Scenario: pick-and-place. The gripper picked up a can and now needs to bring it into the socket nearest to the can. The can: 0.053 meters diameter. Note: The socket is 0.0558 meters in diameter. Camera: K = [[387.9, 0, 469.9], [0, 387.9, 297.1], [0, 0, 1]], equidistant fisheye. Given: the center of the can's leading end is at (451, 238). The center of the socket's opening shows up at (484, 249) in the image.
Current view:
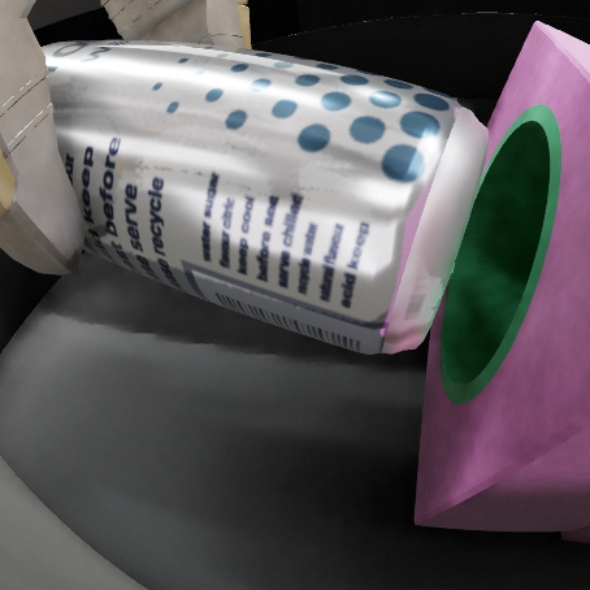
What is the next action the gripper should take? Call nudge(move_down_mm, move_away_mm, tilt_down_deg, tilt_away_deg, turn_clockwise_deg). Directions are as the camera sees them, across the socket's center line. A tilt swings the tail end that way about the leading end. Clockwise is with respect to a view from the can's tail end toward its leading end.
nudge(0.3, 0.7, 2, -5, 0)
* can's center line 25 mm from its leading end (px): (333, 202)
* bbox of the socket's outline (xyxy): [443, 120, 550, 385]
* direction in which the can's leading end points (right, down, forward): [0.94, 0.29, 0.16]
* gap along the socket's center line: 7.4 mm
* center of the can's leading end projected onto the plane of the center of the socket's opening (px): (485, 248)
